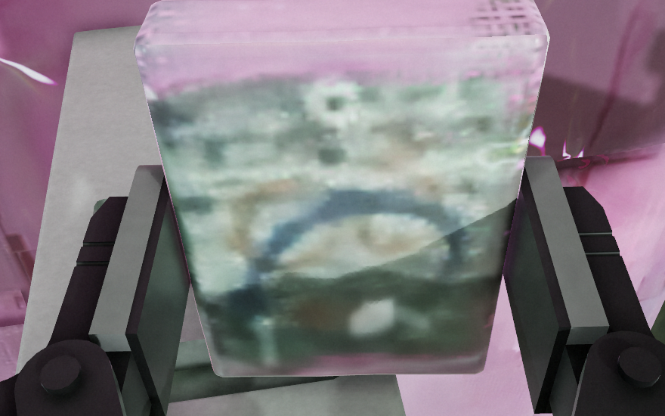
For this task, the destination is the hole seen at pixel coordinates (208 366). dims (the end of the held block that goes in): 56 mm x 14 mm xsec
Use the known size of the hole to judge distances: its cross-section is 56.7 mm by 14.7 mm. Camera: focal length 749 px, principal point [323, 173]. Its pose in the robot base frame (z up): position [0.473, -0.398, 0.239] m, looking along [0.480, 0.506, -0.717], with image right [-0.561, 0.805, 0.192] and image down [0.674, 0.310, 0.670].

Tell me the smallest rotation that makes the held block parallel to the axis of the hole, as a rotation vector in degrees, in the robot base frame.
[-1, 1, -1]

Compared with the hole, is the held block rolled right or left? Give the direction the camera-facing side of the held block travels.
Left

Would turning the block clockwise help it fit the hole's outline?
No.

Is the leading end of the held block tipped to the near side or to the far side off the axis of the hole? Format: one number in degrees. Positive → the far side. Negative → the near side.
-1

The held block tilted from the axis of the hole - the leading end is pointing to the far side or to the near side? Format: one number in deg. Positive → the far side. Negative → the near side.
-1

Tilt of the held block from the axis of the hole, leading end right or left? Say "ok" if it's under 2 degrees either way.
ok

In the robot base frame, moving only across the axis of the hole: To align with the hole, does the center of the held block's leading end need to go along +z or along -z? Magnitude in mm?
5 mm -z

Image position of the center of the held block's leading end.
[348, 351]

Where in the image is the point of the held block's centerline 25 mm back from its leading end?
[346, 275]

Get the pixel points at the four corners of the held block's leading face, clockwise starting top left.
[221, 327], [475, 323], [484, 377], [214, 381]

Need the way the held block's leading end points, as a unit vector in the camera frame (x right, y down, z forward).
[0.04, 0.74, 0.67]

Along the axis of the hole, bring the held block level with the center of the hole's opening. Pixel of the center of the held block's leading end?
[348, 363]

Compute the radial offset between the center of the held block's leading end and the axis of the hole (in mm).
30
